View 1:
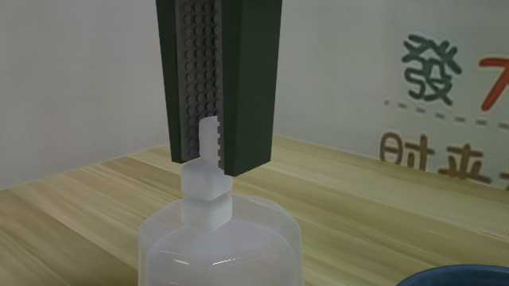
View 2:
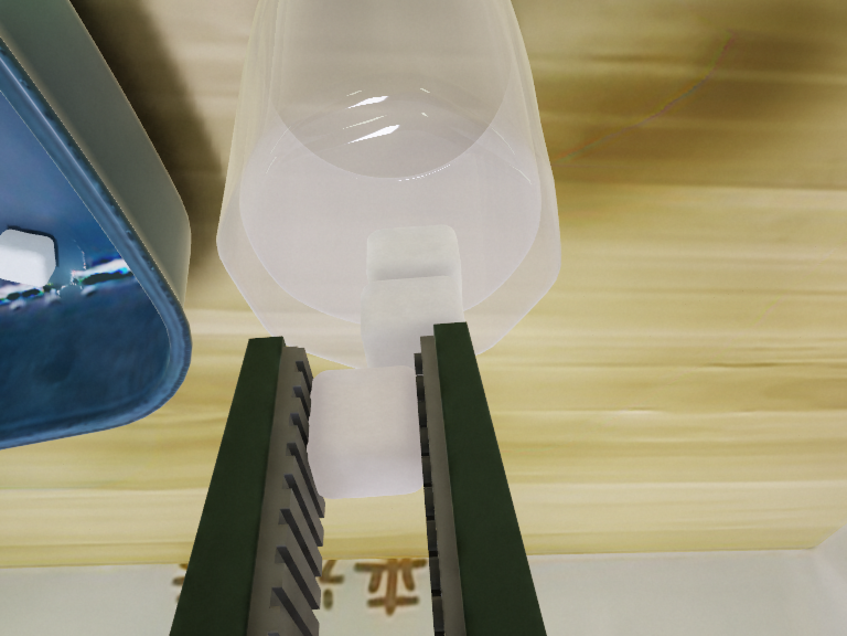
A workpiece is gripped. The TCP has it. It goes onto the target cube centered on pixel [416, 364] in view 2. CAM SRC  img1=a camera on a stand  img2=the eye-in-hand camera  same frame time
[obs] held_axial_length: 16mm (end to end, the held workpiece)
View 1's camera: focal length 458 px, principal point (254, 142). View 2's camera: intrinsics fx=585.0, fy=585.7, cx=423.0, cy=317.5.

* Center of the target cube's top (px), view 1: (206, 162)
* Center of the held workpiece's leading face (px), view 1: (223, 159)
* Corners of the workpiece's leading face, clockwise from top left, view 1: (197, 159), (218, 152), (248, 159), (228, 167)
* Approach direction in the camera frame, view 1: [0.01, 0.96, 0.29]
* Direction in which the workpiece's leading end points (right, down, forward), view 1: [-0.01, 0.97, 0.25]
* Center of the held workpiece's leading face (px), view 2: (367, 385)
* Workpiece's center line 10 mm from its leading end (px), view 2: (368, 442)
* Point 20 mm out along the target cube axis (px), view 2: (423, 480)
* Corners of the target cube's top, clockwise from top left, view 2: (362, 336), (463, 328), (463, 390), (374, 397)
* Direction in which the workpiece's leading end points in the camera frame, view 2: [-0.07, -0.75, 0.66]
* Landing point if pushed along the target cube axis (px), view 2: (367, 372)
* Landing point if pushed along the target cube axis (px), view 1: (223, 165)

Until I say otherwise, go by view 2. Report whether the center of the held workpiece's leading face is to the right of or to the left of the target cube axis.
Left

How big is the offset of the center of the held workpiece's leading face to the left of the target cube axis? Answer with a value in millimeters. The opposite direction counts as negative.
+7.6

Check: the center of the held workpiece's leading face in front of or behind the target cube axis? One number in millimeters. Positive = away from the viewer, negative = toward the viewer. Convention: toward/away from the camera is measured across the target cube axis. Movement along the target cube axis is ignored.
+1.6

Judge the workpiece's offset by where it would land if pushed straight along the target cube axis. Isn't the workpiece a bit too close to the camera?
No

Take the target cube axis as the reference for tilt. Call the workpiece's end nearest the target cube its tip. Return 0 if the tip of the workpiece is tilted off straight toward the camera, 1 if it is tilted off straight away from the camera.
0

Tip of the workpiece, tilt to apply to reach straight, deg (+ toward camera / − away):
-3°

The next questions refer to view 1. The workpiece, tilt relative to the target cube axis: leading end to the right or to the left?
Left
